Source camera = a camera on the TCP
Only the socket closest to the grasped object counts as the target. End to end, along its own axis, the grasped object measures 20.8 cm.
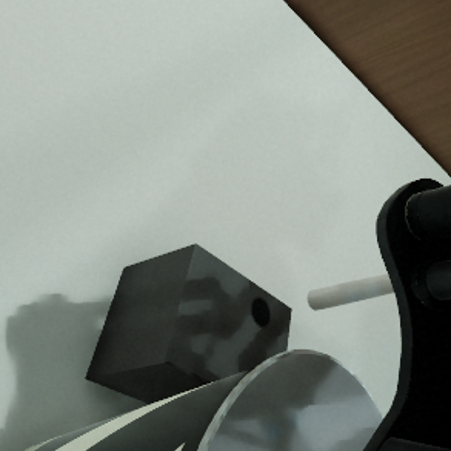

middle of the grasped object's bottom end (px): x=314, y=300
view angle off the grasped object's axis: 43°

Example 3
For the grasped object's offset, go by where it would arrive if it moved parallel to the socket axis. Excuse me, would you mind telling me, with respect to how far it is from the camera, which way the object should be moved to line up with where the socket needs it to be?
Nearer the camera
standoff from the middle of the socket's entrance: 21 mm
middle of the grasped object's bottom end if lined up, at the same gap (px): x=306, y=301
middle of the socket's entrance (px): x=260, y=312

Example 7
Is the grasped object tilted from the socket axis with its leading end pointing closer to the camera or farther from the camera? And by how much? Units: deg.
15° farther

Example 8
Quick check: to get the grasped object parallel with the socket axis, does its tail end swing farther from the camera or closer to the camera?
farther
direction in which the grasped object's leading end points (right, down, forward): [-0.68, 0.31, 0.66]
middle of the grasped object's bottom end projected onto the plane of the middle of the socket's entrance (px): x=269, y=310
